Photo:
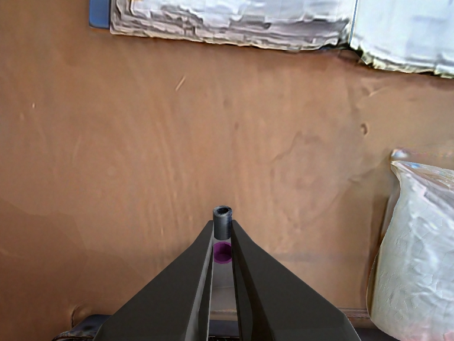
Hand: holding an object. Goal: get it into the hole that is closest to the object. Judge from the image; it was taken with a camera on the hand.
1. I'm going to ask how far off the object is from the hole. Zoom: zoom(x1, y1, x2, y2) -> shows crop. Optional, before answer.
zoom(160, 210, 260, 310)
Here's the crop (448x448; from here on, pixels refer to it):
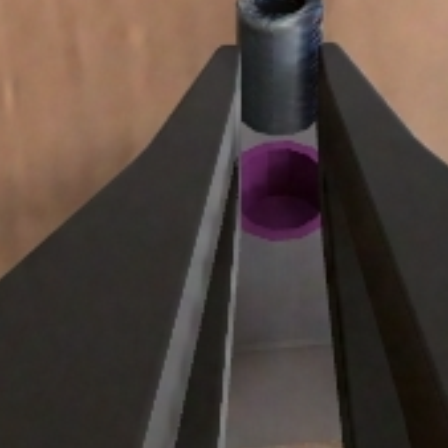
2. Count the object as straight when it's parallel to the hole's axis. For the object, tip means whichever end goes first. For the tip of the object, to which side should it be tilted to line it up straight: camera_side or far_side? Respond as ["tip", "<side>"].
["tip", "far_side"]
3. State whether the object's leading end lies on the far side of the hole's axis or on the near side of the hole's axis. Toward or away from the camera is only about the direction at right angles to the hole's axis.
Near side
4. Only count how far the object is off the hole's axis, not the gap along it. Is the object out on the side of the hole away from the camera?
No
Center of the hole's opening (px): (281, 187)
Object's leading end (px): (279, 108)
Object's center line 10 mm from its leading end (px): (279, 51)
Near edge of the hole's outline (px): (281, 230)
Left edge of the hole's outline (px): (232, 187)
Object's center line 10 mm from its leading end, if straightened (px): (279, 55)
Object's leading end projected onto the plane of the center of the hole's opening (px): (279, 206)
